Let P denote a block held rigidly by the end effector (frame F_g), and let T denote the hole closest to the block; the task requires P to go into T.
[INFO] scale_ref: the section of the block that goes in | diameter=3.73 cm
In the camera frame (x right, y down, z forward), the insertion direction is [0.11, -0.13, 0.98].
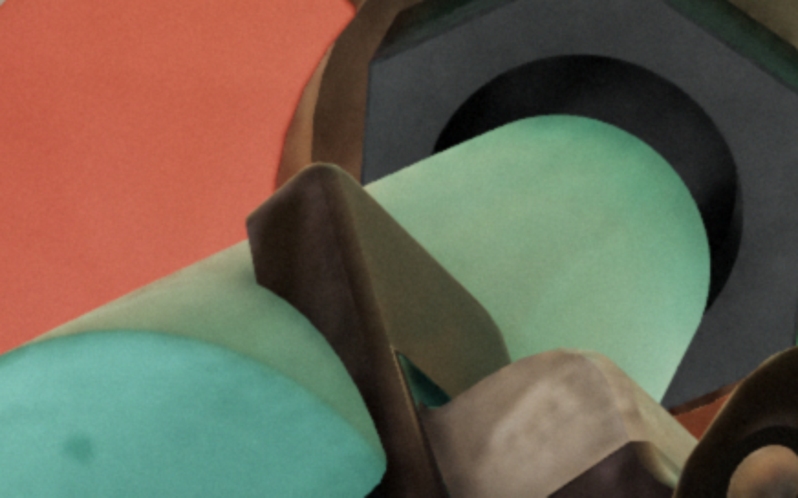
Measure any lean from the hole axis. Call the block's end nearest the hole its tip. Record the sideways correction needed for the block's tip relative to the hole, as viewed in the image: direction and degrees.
Left, 8.0°
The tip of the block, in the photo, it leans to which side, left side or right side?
right
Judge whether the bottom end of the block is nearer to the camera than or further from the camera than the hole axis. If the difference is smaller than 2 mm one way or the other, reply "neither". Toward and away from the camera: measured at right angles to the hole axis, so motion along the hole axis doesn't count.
further
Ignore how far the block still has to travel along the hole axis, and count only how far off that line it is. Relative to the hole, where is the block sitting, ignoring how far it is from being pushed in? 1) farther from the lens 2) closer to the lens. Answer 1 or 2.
1
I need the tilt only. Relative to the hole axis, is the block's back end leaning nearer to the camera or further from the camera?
nearer
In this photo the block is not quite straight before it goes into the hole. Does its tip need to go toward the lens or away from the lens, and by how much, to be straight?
Toward the lens, 8.0°
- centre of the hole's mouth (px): [581, 210]
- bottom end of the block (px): [563, 260]
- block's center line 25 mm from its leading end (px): [529, 292]
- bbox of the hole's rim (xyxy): [422, 55, 742, 364]
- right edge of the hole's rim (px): [743, 226]
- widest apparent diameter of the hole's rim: 323 px
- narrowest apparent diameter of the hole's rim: 307 px
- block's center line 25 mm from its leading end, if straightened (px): [557, 325]
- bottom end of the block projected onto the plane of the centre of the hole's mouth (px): [564, 245]
